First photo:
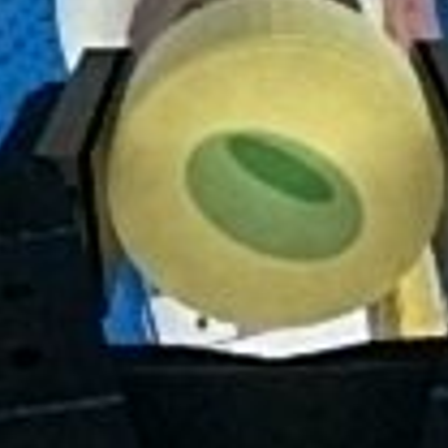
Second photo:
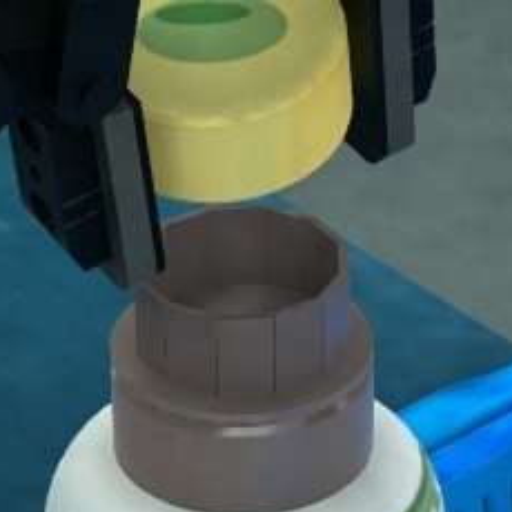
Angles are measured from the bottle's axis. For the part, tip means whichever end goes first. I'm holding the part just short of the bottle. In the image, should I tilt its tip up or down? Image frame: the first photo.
Down
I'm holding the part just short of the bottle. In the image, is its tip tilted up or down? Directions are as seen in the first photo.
Up
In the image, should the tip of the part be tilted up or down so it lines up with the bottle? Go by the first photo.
down
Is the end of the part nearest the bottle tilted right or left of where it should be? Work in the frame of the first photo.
right
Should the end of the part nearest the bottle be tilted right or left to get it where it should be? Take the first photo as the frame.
left
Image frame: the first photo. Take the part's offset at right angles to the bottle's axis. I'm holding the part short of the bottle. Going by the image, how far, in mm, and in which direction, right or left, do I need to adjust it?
3.4 mm, right
